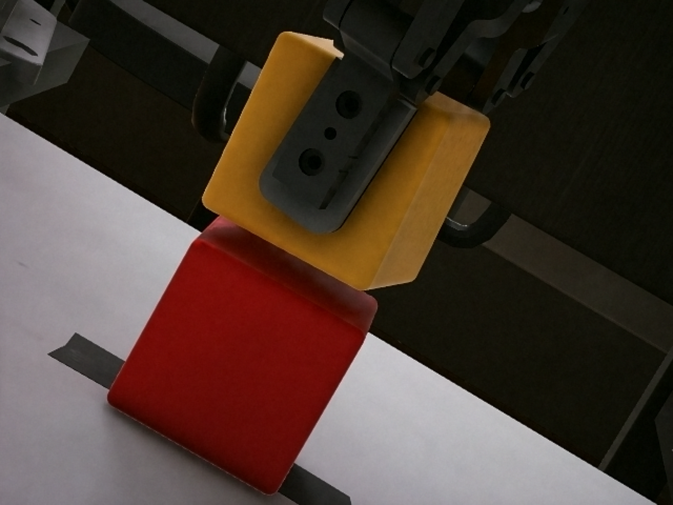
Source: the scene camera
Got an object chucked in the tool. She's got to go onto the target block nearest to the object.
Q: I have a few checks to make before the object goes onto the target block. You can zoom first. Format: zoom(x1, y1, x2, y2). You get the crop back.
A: zoom(70, 80, 440, 450)
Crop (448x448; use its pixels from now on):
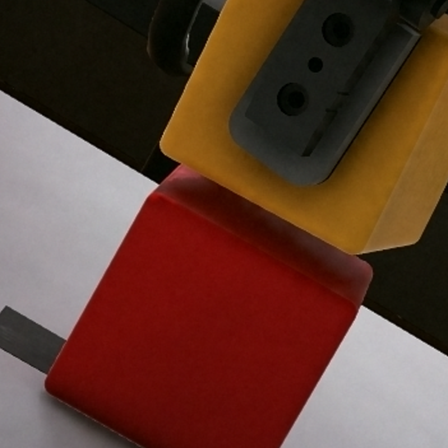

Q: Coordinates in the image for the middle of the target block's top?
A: [269, 229]

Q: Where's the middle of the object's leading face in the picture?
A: [288, 200]

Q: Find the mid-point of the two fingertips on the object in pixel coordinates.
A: [325, 141]

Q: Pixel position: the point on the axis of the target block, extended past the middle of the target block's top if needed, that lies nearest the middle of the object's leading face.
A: [284, 202]

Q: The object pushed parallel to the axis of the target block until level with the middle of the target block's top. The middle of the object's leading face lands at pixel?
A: [273, 227]

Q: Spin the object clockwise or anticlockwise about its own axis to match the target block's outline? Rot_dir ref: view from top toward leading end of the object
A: Anticlockwise

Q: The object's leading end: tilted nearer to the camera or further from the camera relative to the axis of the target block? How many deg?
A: Nearer, 1°

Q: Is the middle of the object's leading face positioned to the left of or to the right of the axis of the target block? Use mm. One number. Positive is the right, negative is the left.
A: 0.6

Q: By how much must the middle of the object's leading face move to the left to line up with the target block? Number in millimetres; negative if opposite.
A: 0.6

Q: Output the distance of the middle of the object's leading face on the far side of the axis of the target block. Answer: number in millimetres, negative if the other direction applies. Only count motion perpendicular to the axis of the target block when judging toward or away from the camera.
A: 3.9

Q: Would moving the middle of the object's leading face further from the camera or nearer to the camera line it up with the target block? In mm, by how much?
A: Nearer, 3.9 mm

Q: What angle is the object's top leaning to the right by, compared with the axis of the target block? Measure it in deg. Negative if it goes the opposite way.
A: -4

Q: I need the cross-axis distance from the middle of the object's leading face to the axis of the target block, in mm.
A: 4.0 mm
